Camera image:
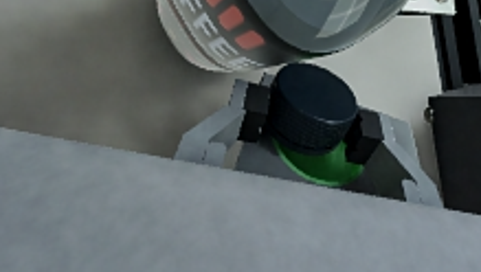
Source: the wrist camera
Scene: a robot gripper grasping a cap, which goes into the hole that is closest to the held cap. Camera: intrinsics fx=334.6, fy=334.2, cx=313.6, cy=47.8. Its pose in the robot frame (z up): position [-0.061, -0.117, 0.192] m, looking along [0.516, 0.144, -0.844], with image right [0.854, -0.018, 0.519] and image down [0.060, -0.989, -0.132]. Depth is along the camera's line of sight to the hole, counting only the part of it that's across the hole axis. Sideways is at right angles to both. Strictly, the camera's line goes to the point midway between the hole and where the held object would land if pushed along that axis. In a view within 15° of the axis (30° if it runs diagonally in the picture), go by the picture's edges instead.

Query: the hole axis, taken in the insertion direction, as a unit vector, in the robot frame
[0.00, -0.67, -0.74]

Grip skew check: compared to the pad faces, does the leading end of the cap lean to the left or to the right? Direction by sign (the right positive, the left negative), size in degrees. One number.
-4

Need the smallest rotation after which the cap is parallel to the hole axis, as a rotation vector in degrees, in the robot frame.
[3, -2, 2]

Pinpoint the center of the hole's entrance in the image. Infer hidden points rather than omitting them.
[320, 138]

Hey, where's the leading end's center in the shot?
[302, 120]

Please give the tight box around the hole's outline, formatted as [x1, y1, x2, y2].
[275, 103, 362, 181]

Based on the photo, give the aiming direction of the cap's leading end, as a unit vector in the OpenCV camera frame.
[-0.39, 0.79, 0.47]

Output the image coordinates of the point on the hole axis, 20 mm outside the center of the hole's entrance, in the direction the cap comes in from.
[338, 108]

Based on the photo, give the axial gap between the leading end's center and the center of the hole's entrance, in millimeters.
4.3 mm

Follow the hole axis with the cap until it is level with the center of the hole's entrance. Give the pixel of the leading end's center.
[298, 126]

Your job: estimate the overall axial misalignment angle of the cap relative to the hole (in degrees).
4 degrees
